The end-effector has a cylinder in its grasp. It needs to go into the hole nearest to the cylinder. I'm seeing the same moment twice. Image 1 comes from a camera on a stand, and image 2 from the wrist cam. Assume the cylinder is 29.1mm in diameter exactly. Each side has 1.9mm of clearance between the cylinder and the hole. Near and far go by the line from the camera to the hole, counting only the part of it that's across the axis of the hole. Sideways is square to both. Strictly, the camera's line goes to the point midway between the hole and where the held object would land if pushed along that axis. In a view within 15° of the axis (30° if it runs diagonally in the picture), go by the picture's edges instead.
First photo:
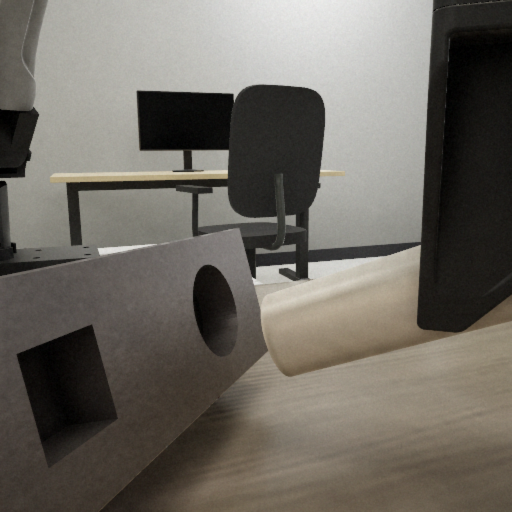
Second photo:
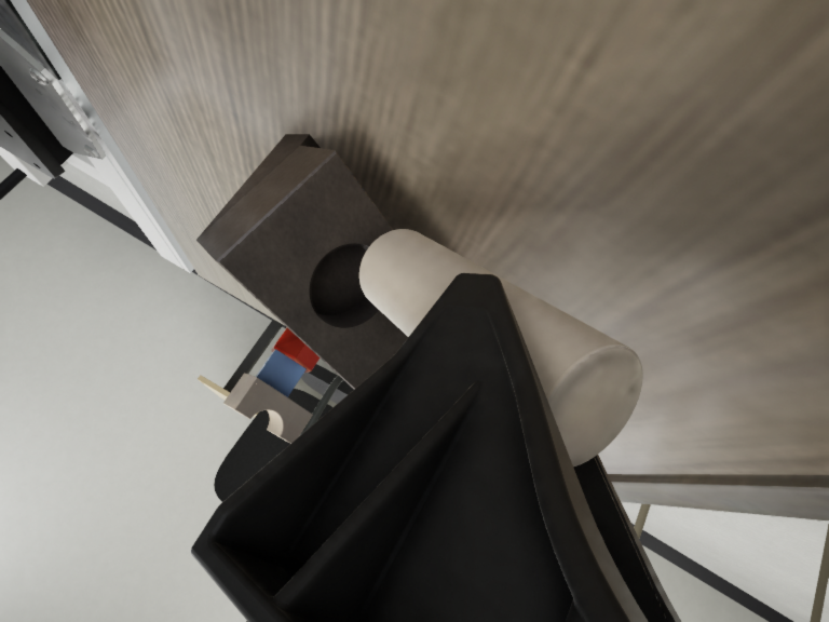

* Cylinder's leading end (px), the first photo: [280, 334]
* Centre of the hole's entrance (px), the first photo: [216, 310]
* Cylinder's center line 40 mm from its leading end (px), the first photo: [393, 302]
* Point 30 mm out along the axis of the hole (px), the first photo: [296, 293]
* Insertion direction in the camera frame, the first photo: [-0.91, 0.22, 0.35]
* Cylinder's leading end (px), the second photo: [398, 270]
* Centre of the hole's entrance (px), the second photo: [351, 286]
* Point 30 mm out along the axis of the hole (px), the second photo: [390, 311]
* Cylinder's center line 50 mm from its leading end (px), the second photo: [481, 330]
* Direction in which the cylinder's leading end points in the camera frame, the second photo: [-0.47, -0.38, 0.79]
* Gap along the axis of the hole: 19.7 mm
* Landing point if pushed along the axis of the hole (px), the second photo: [371, 257]
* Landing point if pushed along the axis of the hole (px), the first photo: [229, 344]

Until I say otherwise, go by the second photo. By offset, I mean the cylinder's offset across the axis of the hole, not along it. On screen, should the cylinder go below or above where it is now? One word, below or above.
below

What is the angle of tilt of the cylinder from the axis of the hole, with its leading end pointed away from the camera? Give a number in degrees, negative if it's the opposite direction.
1.3

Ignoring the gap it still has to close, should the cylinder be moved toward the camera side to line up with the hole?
Yes

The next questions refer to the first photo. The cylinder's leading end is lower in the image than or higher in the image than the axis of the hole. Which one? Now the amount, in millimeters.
Lower, 12.6 mm

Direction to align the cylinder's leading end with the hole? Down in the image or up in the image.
Up

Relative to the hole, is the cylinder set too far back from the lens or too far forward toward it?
Too far back from the lens, 5.0 mm.

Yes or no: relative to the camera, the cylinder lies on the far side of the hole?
Yes
